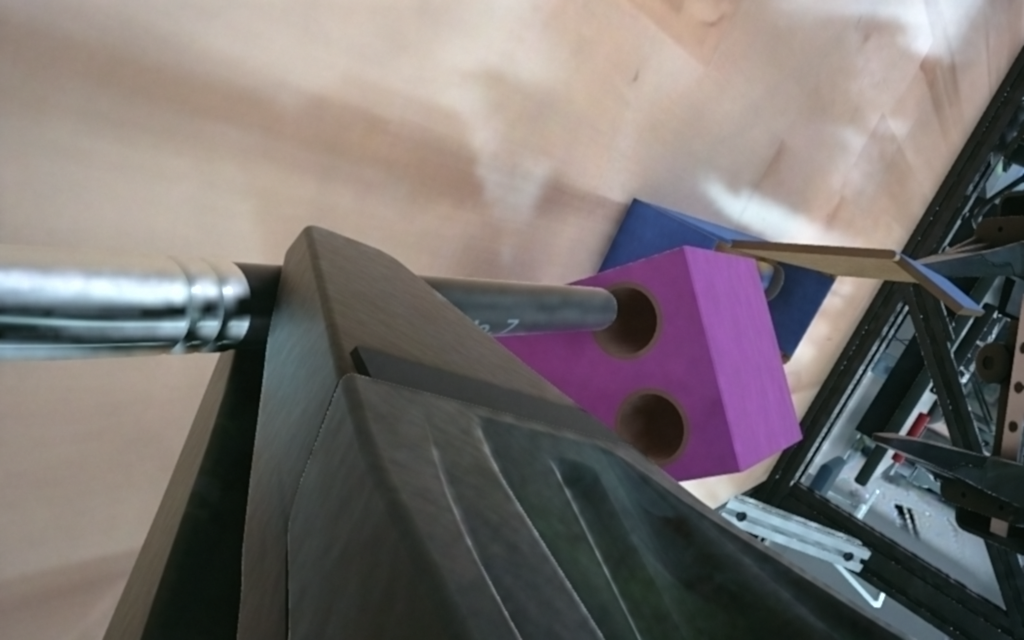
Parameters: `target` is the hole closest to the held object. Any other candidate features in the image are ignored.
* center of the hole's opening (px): [625, 320]
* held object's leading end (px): [602, 309]
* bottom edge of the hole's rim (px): [625, 354]
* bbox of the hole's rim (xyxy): [595, 287, 656, 354]
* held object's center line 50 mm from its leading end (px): [429, 307]
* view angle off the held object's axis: 24.2 degrees
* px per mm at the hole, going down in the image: 5.2
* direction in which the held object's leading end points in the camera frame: [0.51, -0.01, 0.86]
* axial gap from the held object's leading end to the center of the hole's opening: 17.4 mm
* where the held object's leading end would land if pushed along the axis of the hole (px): [642, 309]
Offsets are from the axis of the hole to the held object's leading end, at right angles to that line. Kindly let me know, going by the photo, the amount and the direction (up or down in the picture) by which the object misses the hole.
Up, 2.2 mm
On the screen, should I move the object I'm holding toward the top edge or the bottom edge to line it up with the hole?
bottom
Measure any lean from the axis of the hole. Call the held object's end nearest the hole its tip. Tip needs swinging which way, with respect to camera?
Toward the camera.
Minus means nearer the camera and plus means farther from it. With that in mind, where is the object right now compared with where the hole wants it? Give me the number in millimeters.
-3.5 mm
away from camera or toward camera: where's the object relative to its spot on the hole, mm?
toward camera, 3.5 mm
